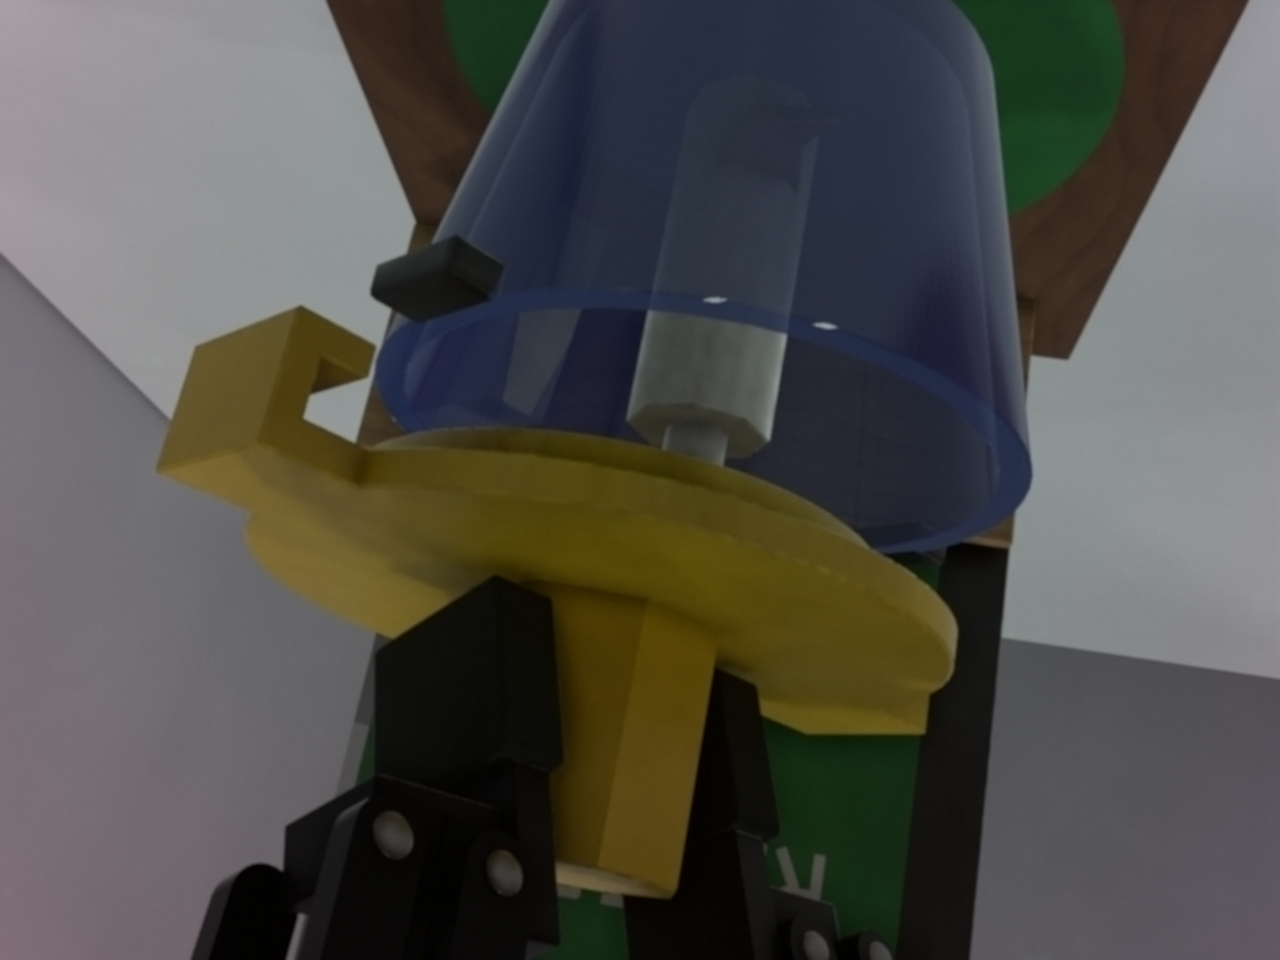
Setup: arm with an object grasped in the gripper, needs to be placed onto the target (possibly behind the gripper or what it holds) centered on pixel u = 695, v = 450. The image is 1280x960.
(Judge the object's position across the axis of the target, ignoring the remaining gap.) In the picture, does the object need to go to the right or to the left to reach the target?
It needs to go to the right.

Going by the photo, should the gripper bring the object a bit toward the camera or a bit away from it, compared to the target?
A bit away from the camera, 1 mm.

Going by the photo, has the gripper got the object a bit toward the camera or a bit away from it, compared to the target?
A bit toward the camera, 1 mm.
